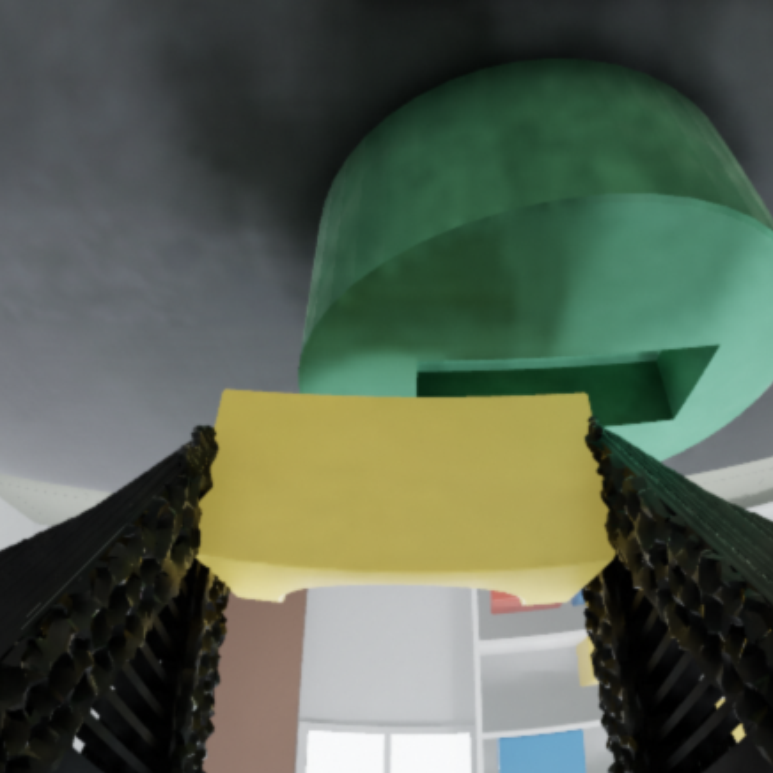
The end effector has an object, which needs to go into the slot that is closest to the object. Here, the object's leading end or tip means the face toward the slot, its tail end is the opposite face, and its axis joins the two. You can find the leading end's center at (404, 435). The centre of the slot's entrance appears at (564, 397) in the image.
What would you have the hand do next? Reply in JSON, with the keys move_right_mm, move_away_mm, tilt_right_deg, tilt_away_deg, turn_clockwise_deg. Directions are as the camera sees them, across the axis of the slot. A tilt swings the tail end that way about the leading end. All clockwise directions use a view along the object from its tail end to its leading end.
{"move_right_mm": 30.2, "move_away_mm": 14.3, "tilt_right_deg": 1, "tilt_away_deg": 0, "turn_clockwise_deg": -1}
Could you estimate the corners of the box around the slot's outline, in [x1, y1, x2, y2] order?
[416, 344, 720, 435]
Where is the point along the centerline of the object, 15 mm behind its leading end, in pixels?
(403, 514)
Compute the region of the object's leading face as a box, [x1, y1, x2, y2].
[223, 386, 586, 463]
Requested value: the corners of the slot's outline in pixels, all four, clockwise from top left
(417, 361), (720, 344), (673, 419), (416, 435)
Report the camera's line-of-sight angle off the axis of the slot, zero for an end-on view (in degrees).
60
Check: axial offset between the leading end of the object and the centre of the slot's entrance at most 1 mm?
No
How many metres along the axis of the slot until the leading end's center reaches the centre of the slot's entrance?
0.0125 m
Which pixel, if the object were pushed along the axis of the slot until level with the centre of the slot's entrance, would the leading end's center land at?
(405, 376)
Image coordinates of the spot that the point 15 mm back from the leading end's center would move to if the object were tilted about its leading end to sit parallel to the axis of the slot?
(404, 514)
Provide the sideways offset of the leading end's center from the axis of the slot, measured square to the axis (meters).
0.0334
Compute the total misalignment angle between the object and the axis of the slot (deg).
1
